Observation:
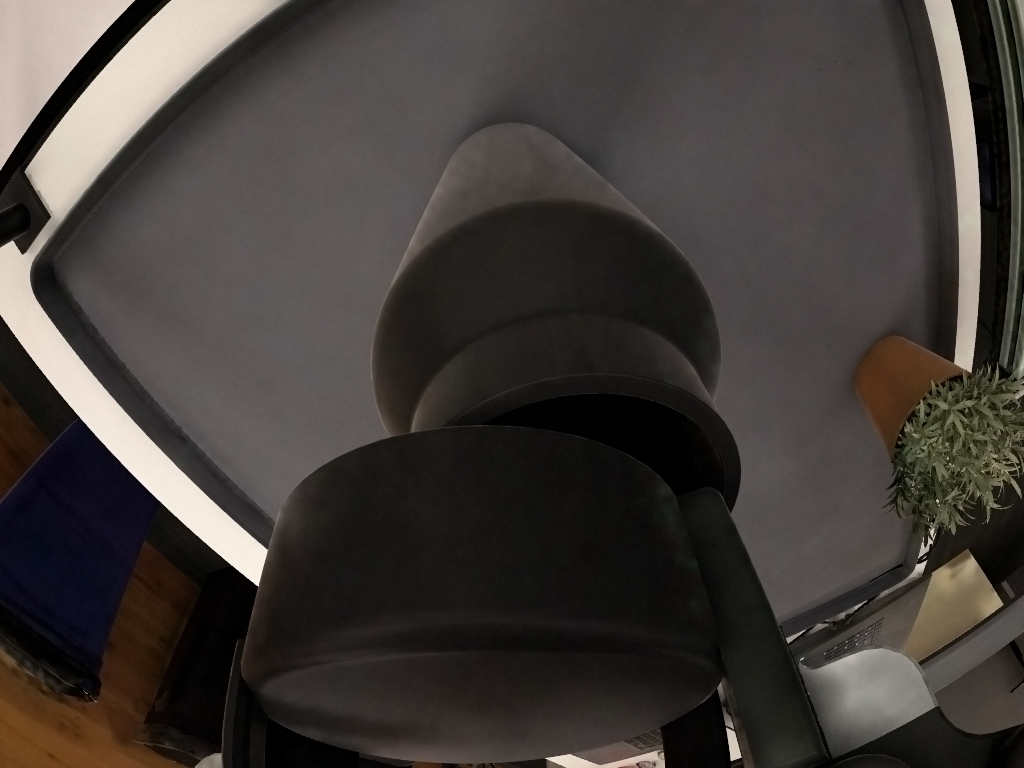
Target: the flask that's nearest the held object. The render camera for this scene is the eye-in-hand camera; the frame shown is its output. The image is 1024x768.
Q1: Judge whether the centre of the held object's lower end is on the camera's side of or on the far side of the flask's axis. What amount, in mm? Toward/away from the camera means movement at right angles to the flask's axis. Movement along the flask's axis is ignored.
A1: 3 mm to the far side

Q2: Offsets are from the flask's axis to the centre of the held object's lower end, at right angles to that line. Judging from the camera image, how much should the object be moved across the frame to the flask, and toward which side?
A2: 15 mm toward the right

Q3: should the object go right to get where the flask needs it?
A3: yes

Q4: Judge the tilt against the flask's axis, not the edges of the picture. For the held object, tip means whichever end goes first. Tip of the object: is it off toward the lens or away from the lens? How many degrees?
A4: Toward the lens, 5°

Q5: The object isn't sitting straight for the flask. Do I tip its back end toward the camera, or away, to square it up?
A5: Toward

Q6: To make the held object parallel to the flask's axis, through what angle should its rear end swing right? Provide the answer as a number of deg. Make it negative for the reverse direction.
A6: -1

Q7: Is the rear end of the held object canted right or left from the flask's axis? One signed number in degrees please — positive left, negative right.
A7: -1
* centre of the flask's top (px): (576, 522)
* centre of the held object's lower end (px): (481, 571)
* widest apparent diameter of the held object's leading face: 408 px
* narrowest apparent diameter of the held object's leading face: 225 px
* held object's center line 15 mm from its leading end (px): (485, 666)
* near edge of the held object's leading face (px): (447, 422)
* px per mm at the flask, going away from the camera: 4.3
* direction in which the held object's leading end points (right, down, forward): [-0.07, -0.62, 0.78]
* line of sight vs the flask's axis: 50°
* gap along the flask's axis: 5 mm
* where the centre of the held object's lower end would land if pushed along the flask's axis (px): (481, 544)
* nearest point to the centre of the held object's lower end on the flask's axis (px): (581, 549)
